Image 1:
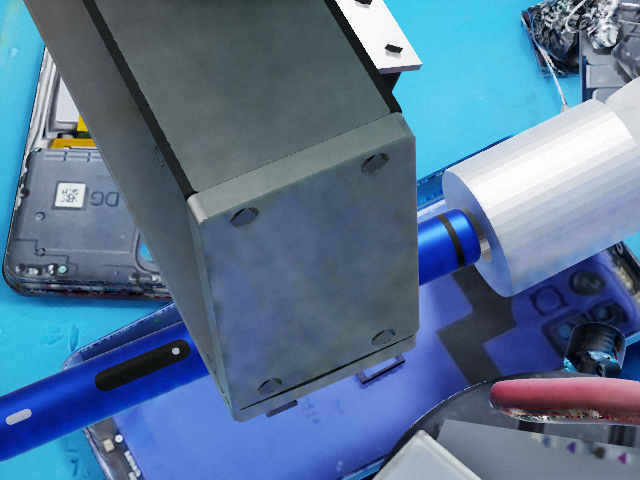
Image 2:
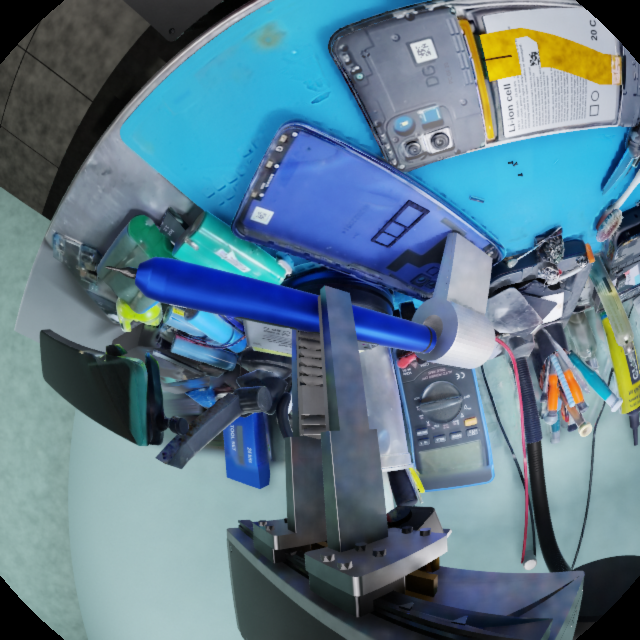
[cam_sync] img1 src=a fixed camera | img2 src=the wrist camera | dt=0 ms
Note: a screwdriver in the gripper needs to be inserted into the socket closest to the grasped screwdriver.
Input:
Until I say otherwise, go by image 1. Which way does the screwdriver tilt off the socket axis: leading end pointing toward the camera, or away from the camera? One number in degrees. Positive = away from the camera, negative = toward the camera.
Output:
1
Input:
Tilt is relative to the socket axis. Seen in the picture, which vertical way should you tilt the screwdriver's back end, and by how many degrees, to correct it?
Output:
Down, 4°
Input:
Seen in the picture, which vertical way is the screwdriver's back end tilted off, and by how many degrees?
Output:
Up, 4°
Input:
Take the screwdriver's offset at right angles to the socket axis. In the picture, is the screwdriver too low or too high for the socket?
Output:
It's too high in the picture.
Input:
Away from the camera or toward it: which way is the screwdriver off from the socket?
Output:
toward
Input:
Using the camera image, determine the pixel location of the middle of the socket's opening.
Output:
x=476, y=234
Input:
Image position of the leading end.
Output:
x=470, y=232
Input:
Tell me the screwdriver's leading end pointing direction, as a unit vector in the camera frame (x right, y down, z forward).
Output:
[0.91, -0.37, 0.19]
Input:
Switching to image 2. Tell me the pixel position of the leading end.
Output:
x=427, y=340
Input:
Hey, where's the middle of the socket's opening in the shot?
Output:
x=431, y=328
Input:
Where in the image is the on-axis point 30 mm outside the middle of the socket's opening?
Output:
x=396, y=318
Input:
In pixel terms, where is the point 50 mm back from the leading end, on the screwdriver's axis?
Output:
x=364, y=325
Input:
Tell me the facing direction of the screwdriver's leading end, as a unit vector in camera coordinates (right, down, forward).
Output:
[0.85, 0.19, 0.49]
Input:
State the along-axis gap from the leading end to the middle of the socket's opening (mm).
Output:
3 mm
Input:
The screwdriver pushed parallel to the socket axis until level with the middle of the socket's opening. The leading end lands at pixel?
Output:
x=430, y=341
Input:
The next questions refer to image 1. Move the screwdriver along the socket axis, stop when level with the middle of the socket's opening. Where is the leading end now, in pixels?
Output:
x=480, y=227
